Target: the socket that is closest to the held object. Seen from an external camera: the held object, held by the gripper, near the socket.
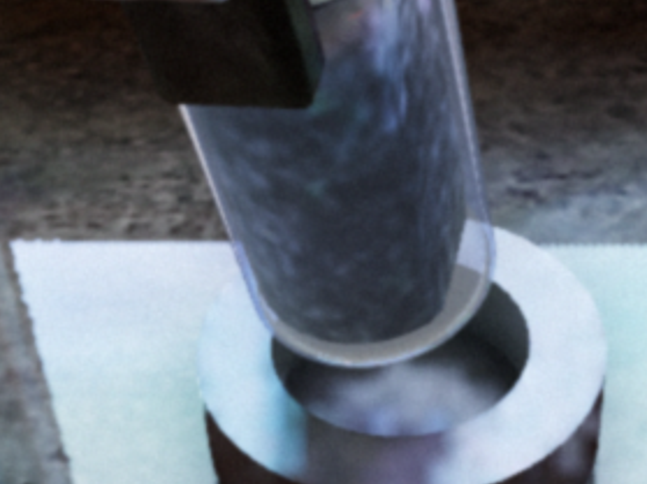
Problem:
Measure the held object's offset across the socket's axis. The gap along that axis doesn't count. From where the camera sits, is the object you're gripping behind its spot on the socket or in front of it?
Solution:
Behind
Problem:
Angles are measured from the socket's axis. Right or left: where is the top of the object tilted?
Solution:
left
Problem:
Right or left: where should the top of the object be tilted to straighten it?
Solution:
right
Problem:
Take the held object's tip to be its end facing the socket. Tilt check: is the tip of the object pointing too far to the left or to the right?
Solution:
right
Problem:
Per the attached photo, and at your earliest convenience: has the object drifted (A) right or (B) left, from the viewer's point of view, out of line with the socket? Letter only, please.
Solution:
B
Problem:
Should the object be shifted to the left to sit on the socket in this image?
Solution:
No
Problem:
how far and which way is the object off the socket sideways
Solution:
4 mm left
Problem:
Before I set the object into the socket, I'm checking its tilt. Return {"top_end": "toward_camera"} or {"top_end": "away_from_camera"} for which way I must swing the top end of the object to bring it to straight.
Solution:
{"top_end": "away_from_camera"}
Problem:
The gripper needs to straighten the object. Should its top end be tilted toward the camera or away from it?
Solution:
away
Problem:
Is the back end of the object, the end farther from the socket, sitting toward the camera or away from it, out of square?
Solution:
Toward the camera
